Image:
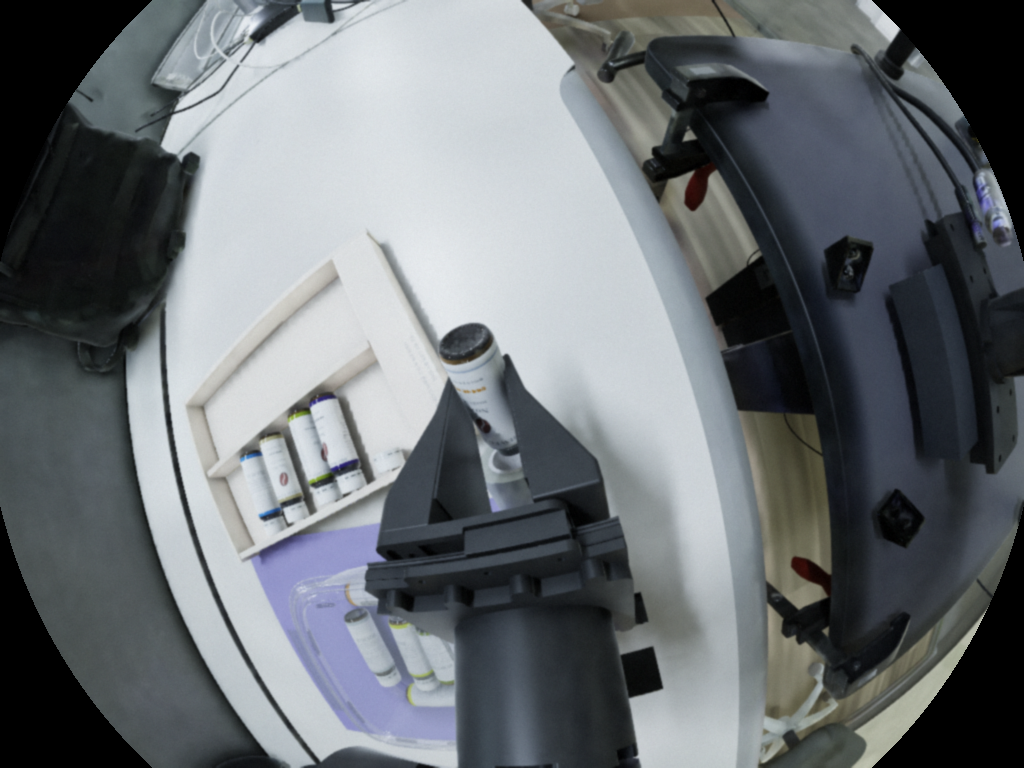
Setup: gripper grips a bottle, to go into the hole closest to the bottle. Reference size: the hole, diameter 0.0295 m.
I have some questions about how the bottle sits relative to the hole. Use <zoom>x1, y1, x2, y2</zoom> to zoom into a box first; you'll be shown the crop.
<zoom>370, 290, 650, 570</zoom>
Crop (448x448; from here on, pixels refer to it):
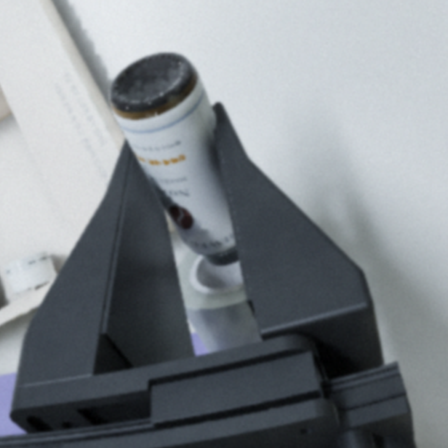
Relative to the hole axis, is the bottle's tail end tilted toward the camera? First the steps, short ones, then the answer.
If it were straight, the bottle would be seen about 60° from end-on
It's seen about 40° from end-on
Its tail end leans 60 - 40 = 20° toward the camera, so its leading end points away from the camera
Answer: yes
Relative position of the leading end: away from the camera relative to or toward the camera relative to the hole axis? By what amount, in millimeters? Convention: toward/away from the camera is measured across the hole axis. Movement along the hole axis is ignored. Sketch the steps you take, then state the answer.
Leading end at [225, 243], hole at [234, 259]
Gap along the axis ≈ 10.1 mm
Pushed straight in, it lands at [237, 266]
Its miss has a component of 7.5 px toward the camera
Scale that way ≈ 1.58 px/mm
Offset = 7.5 / 1.58 = 4.7 mm
Answer: toward, 4.7 mm
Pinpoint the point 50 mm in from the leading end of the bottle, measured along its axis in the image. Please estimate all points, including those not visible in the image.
[175, 135]
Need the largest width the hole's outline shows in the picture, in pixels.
86 px
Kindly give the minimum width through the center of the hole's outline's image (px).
46 px
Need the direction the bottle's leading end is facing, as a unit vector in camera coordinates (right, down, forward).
[0.27, 0.69, 0.67]
